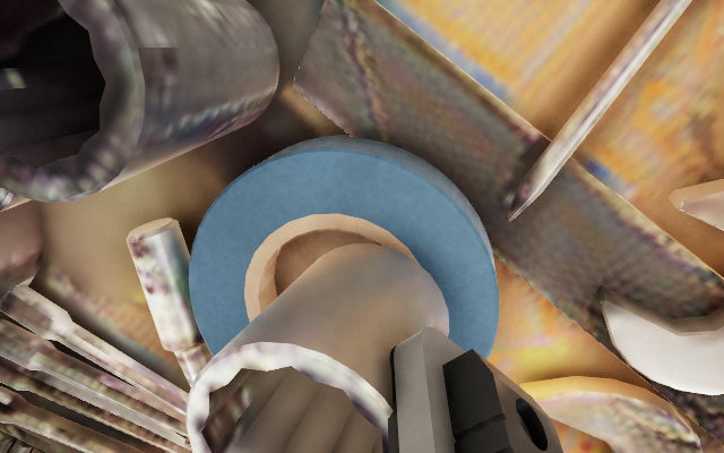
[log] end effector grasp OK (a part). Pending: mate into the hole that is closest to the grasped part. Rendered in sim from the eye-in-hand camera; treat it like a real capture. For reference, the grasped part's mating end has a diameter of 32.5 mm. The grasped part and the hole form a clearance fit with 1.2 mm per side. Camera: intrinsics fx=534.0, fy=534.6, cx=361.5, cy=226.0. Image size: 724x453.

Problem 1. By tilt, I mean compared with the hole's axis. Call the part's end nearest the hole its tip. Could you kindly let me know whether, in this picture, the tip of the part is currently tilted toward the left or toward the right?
The tip is tilted toward the right.
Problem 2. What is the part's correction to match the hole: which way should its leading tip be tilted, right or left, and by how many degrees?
Left, 5.9 degrees
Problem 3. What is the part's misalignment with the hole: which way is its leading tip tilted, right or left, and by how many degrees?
Right, 5.9 degrees
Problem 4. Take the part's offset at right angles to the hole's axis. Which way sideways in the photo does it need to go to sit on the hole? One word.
left
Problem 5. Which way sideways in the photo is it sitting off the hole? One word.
right
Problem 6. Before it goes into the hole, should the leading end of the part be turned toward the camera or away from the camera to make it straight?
away
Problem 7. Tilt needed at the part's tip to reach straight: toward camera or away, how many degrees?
Away, 2.6°
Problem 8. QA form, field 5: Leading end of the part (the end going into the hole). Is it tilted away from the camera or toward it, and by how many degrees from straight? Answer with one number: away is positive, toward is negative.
-2.6°
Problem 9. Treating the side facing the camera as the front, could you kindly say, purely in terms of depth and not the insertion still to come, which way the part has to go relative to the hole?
Toward the back
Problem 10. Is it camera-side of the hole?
Yes.
